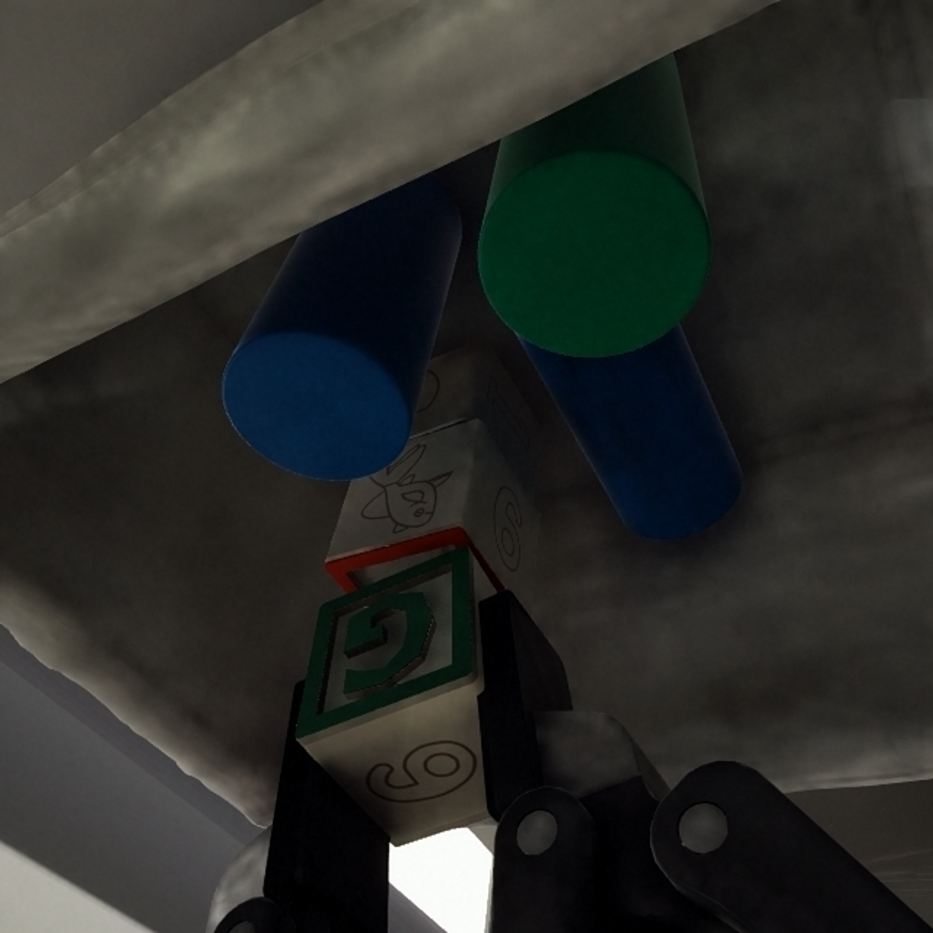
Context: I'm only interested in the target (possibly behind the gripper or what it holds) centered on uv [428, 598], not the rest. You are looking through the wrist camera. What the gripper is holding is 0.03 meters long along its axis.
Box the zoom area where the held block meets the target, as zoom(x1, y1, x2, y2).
zoom(240, 453, 720, 933)
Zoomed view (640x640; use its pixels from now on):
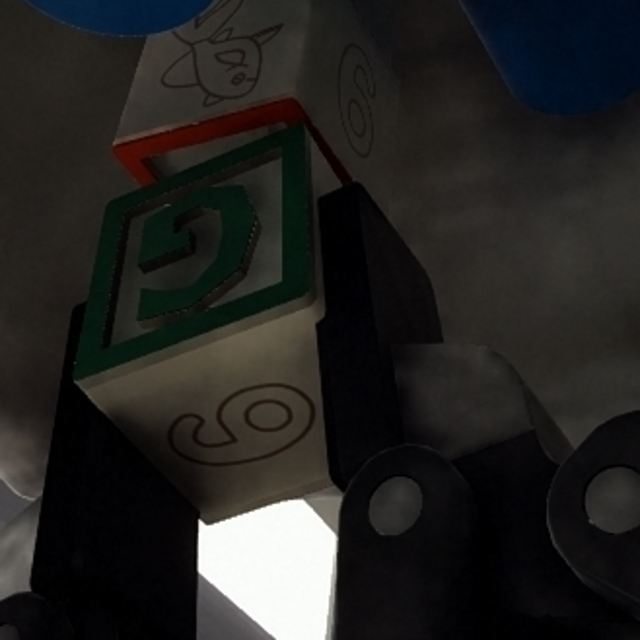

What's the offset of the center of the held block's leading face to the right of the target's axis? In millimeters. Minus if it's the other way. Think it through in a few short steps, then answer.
Leading end at [256, 237], target at [251, 193]
Gap along the axis ≈ 6.6 mm
Pushed straight on, it lands at [263, 198]
Its miss has a component of 12.9 px to the right
Scale that way ≈ 7.16 px/mm
Offset = 12.9 / 7.16 = 1.8 mm
Final answer: 1.8

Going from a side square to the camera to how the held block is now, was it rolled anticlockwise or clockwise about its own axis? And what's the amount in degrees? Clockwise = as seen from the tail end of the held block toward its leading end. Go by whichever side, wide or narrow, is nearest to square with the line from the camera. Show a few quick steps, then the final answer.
Across its leading end, its midline runs from [163, 274] to [353, 198]
Square to the camera, that would run from [148, 236] to [363, 238]
So it's rolled about 29° anticlockwise
Final answer: Anticlockwise, 29 degrees

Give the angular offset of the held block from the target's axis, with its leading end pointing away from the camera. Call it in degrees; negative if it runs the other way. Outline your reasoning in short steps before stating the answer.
Leading end at [256, 237]
20 mm back along its center line: [254, 352]
If it were straight, that would be at [231, 371]
The difference has a component of 17.9 px nearer to the camera
At about 4.22 px/mm, that's 17.9 / 4.22 = 4.2 mm
Its tail end leans asin(4.2 / 20) = 12° that way, so its leading end points further from the camera
Final answer: 12

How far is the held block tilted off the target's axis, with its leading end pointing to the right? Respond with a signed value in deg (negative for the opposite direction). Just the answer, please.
-6

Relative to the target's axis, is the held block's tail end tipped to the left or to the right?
Right

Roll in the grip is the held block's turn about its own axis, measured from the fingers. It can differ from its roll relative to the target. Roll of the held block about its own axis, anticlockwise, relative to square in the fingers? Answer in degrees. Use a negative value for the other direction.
-3

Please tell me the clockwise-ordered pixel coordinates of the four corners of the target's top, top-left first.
[106, 149], [294, 99], [391, 235], [215, 271]

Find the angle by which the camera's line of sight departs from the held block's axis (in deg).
43 degrees

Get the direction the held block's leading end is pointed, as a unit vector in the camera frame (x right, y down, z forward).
[-0.02, -0.52, 0.85]

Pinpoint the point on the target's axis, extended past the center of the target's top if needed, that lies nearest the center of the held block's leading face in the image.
[243, 231]
